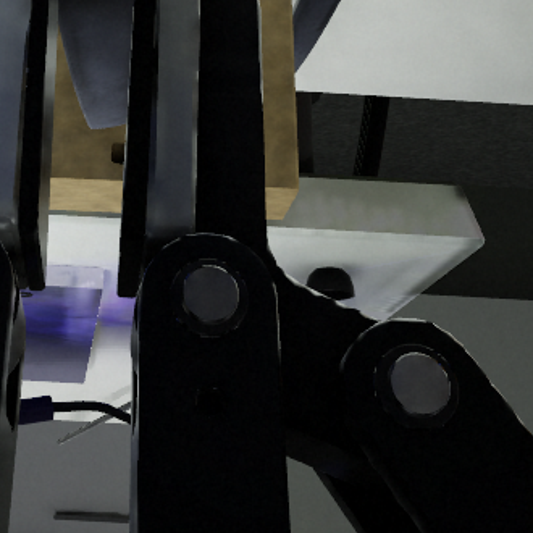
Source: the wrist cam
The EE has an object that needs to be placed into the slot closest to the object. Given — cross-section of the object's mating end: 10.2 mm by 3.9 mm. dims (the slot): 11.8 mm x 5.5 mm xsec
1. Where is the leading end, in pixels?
[109, 119]

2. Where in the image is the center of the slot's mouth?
[136, 154]

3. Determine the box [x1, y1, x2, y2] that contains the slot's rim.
[111, 142, 161, 166]

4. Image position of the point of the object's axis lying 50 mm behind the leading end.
[105, 65]

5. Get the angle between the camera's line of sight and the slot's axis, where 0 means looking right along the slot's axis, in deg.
19°

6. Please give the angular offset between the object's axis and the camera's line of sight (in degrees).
10°

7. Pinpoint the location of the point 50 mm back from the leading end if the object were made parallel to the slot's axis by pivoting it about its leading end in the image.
[115, 14]

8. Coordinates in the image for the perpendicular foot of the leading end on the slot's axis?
[141, 112]

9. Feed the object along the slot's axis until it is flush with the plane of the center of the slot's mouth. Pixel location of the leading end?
[107, 161]

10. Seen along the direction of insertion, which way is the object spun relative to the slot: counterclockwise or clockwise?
It's spun counterclockwise.

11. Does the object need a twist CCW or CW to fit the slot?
It needs a 12° twist CW.

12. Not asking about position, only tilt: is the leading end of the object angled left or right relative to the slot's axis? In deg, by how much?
Right, 1°

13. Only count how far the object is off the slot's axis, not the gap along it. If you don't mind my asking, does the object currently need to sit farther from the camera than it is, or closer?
farther

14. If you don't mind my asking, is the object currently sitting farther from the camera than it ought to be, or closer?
closer

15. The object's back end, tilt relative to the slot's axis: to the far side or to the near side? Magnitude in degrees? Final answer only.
Near side, 11°

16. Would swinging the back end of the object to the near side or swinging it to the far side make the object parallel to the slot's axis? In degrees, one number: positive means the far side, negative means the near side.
11

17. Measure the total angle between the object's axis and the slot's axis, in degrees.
11°
